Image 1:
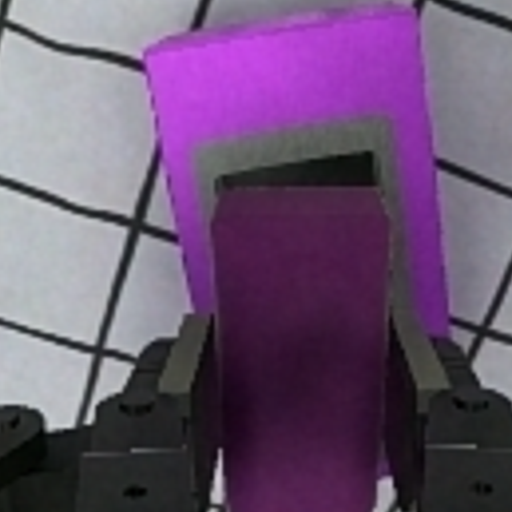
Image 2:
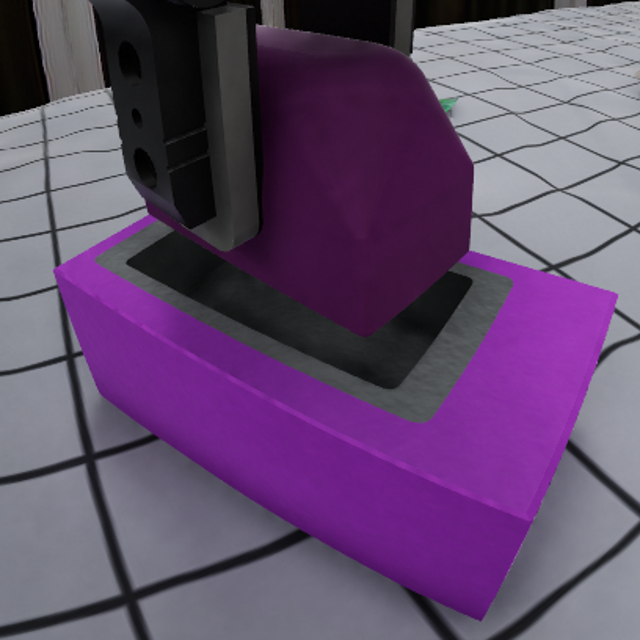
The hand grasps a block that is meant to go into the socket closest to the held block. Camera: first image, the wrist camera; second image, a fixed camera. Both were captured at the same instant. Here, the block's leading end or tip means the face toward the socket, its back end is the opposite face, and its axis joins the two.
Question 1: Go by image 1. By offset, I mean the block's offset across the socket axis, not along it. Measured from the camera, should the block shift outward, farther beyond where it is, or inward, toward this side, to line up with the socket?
Inward

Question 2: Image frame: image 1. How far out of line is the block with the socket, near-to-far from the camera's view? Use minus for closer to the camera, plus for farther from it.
+1.8 mm

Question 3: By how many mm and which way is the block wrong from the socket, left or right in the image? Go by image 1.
4.1 mm left

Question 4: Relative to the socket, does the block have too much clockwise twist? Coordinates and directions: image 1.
Yes.
